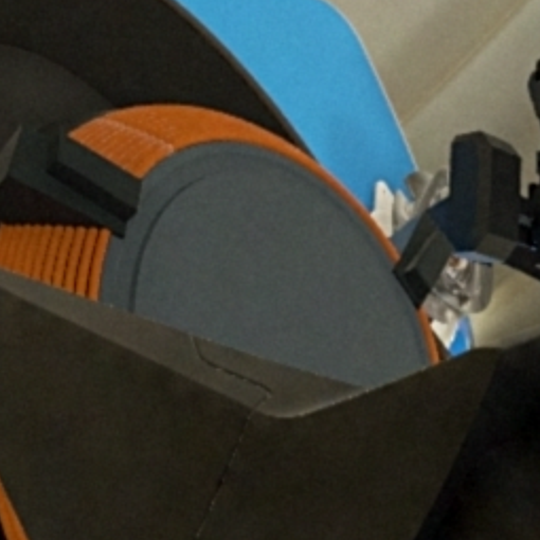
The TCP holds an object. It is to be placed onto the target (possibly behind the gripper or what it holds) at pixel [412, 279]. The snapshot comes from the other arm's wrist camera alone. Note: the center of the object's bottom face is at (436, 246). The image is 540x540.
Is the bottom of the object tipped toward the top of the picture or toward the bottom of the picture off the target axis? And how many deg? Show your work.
Bottom at (436, 246)
10 mm back along its center line: (447, 241)
If it were straight, that would be at (446, 239)
The difference has a component of 1.9 px toward the bottom of the picture
At about 1.54 px/mm, that's 1.9 / 1.54 = 1.2 mm
Its rear end leans asin(1.2 / 10) = 7° that way, so its bottom points toward the top of the picture
=> 7 degrees up
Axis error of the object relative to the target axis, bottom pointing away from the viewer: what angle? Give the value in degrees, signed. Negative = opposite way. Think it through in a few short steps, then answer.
If it were straight, the object would be seen about 60° from end-on
It's seen about 57° from end-on
Its rear end leans 60 - 57 = 3° toward the viewer, so its bottom points away from the viewer
=> 3
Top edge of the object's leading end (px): (408, 174)
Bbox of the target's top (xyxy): [363, 205, 457, 358]
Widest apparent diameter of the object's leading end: 156 px
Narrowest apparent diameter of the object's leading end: 76 px
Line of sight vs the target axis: 58 degrees
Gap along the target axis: 27.8 mm
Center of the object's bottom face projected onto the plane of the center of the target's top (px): (408, 266)
